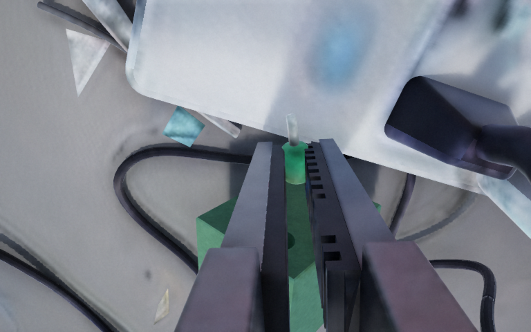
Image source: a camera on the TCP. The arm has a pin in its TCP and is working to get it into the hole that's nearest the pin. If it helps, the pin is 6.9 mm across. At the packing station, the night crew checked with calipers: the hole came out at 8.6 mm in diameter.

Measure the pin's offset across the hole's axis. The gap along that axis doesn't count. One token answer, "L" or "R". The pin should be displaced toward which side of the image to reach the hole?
L

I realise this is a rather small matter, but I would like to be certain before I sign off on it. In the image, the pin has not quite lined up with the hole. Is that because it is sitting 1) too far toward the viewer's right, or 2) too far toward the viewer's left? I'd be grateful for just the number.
1

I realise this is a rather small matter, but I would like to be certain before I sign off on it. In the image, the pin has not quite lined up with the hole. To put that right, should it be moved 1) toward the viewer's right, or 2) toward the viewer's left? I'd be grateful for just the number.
2

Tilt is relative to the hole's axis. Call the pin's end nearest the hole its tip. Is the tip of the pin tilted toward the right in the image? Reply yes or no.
yes

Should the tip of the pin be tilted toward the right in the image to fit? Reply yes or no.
no
